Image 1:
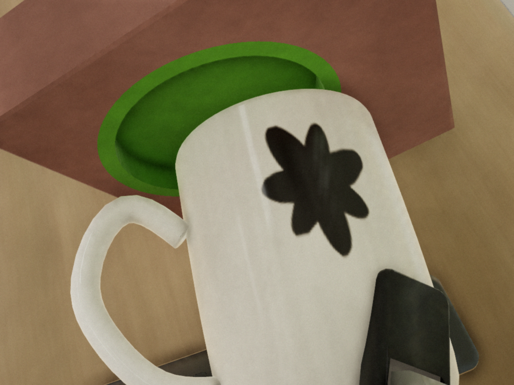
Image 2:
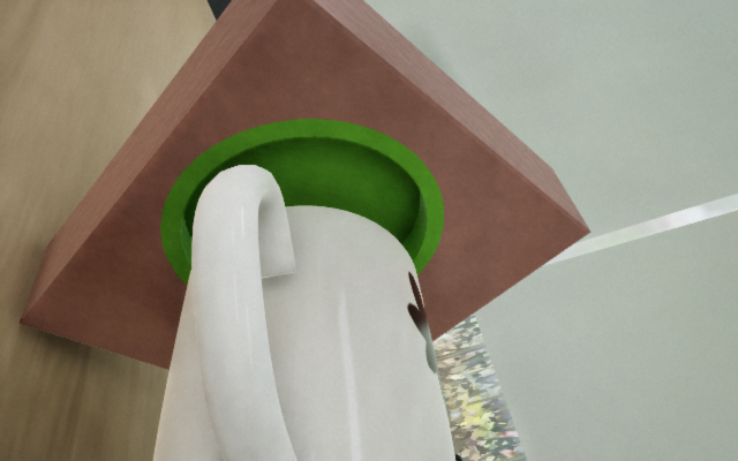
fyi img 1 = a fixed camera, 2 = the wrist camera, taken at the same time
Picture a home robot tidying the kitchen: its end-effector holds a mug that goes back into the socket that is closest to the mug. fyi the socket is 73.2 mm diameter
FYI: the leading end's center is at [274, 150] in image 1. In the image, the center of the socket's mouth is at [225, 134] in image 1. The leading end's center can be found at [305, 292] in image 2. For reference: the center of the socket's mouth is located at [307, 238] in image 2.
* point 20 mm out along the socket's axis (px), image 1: [241, 183]
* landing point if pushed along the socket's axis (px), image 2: [304, 278]
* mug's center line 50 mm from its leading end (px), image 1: [309, 285]
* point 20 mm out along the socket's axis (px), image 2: [313, 288]
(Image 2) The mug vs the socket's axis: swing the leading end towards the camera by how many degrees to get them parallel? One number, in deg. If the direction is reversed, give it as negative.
3.8
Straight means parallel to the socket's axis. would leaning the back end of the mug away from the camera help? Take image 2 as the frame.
yes
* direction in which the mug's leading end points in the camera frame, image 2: [-0.09, -0.64, 0.76]
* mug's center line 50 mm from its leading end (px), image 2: [307, 438]
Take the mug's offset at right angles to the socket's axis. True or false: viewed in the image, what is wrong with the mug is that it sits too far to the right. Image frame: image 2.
False
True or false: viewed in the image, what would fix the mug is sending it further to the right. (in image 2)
True
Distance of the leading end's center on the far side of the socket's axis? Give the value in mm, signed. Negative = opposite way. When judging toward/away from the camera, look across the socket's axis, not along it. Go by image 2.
18.1
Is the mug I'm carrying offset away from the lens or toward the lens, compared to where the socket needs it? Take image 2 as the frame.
It's offset away from the lens.
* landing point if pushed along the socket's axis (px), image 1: [269, 136]
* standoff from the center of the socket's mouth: 5.8 mm
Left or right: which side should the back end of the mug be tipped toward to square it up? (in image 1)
Right
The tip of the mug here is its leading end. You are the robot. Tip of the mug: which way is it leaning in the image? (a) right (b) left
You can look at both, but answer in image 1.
a
